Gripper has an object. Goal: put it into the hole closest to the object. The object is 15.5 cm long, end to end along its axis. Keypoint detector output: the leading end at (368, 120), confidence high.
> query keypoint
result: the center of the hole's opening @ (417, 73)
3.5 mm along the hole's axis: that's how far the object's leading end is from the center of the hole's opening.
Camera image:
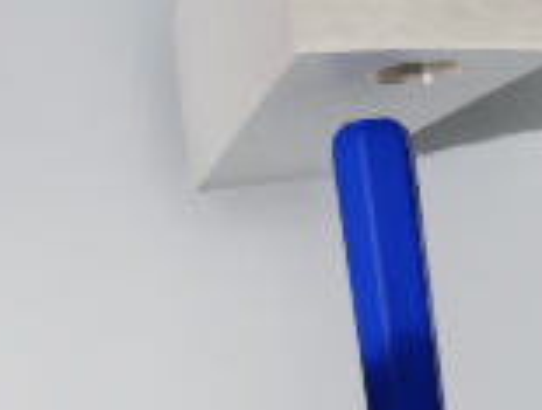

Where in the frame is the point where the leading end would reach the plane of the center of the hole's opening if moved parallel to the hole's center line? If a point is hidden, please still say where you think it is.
(363, 78)

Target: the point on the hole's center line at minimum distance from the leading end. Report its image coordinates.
(422, 114)

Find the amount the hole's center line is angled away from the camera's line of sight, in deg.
77°

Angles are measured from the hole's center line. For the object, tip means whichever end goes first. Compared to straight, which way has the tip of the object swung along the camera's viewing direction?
Toward the camera

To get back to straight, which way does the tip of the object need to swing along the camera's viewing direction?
Away from the camera

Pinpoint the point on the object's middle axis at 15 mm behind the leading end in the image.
(392, 302)
